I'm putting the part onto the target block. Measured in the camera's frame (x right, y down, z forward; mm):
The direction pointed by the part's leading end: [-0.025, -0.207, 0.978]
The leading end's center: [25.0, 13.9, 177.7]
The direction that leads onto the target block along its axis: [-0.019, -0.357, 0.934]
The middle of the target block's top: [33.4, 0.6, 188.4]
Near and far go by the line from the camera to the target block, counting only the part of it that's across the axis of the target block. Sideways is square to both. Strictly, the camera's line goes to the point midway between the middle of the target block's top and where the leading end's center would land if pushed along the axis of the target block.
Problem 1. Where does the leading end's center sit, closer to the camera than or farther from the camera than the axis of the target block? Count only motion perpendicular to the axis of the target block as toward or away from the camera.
farther

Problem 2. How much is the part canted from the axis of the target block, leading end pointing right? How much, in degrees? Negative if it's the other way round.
-4

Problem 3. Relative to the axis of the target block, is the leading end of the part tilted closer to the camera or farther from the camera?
farther

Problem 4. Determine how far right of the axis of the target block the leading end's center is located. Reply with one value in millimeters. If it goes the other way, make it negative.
-11.5
